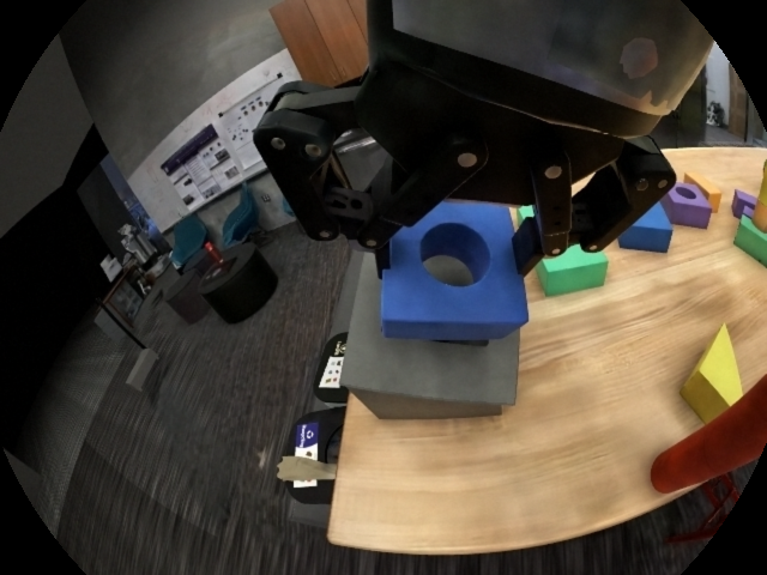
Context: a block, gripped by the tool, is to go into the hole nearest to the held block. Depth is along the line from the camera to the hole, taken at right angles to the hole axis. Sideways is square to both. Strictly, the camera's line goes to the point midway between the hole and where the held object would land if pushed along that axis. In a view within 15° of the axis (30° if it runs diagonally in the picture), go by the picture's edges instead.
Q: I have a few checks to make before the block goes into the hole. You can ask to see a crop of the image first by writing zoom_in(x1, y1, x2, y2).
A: zoom_in(310, 250, 550, 490)
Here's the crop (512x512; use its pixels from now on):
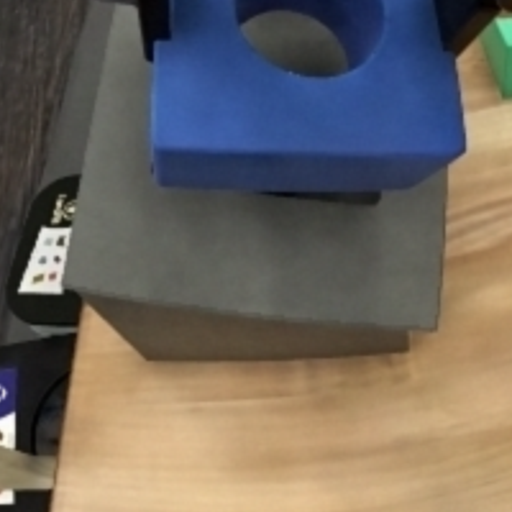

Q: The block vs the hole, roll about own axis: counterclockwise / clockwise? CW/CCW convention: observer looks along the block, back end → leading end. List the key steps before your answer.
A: Across its leading end, its midline runs from (159, 64) to (403, 72)
Matched to the hole, that would run from (160, 51) to (404, 84)
So it's rolled about 6° counterclockwise
Final answer: counterclockwise

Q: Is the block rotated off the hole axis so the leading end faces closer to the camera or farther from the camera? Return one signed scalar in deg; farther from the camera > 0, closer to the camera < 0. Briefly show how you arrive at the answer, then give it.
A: If it were straight, the block would be seen about 24° from end-on
It's seen about 26° from end-on
Its back end leans 26 - 24 = 2° farther from the camera, so its leading end points closer to the camera
Final answer: -2

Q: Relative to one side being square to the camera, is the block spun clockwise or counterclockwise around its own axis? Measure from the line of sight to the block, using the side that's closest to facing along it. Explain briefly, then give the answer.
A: Across its leading end, its midline runs from (159, 64) to (403, 72)
Square to the camera, that would run from (170, 22) to (400, 115)
So it's rolled about 22° counterclockwise
Final answer: counterclockwise

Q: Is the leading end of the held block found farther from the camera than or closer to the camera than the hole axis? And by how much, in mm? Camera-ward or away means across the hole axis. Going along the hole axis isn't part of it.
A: closer, 4.9 mm

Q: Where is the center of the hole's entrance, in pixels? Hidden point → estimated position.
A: (278, 84)

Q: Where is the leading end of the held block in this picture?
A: (285, 68)

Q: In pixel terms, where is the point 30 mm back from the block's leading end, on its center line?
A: (304, 20)

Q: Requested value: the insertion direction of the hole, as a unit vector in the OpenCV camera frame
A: [0.03, 0.36, 0.93]

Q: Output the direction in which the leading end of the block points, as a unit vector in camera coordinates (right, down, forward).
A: [0.03, 0.39, 0.92]

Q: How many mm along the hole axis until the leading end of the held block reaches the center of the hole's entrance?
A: 25.4 mm

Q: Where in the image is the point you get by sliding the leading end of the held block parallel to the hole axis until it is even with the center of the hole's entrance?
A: (273, 96)

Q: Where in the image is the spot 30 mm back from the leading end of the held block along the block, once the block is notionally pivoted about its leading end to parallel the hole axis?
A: (304, 24)

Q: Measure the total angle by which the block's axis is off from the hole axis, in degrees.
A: 2 degrees

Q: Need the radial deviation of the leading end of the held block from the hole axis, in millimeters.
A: 4.9 mm
